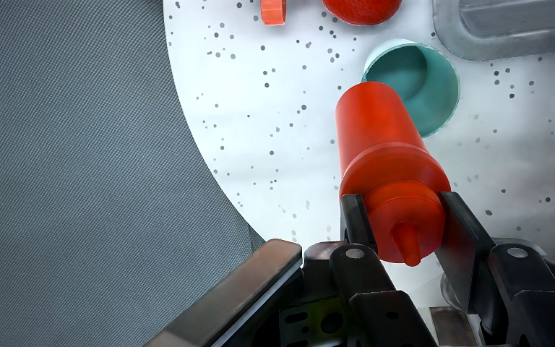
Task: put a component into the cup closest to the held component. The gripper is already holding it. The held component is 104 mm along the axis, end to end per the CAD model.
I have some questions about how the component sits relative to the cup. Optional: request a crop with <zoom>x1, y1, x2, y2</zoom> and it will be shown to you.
<zoom>220, 0, 490, 270</zoom>
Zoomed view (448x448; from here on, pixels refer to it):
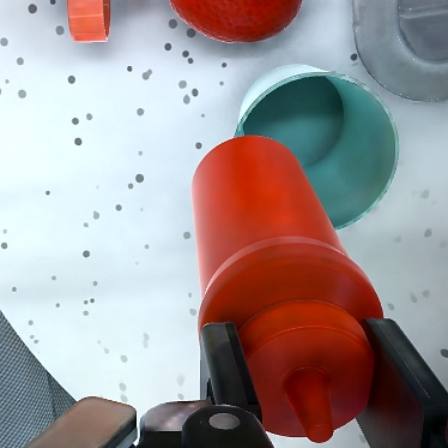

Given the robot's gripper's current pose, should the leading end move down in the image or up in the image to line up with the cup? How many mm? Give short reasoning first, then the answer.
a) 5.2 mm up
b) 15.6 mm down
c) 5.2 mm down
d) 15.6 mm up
Leading end at (246, 186), cup at (314, 156)
Gap along the axis ≈ 17.4 mm
Pushed straight in, it lands at (243, 171)
Its miss has a component of 17.4 px down in the image
Scale that way ≈ 3.35 px/mm
Offset = 17.4 / 3.35 = 5.2 mm
Answer: a

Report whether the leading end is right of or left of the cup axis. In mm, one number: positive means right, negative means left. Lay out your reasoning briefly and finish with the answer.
Leading end at (246, 186), cup at (314, 156)
Gap along the axis ≈ 17.4 mm
Pushed straight in, it lands at (243, 171)
Its miss has a component of 69.1 px left
Scale that way ≈ 3.44 px/mm
Offset = 69.1 / 3.44 = 20.1 mm
Answer: -20.1

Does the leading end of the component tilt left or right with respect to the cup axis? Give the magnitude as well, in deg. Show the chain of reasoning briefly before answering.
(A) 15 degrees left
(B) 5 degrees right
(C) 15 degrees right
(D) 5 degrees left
Leading end at (246, 186)
50 mm back along its center line: (273, 277)
If it were straight, that would be at (257, 240)
The difference has a component of 19.6 px right
At about 4.48 px/mm, that's 19.6 / 4.48 = 4.4 mm
Its tail end leans asin(4.4 / 50) = 5° that way, so its leading end points left
Answer: D

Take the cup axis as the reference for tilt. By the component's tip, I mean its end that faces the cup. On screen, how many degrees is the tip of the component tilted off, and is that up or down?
10°, up

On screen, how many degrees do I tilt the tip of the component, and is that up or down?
10°, down
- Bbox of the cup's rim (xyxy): [235, 77, 394, 231]
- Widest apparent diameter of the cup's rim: 163 px
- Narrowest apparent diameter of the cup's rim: 151 px
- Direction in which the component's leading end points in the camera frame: [0.03, -0.52, 0.86]
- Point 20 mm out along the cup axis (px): (323, 172)
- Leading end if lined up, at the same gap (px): (321, 169)
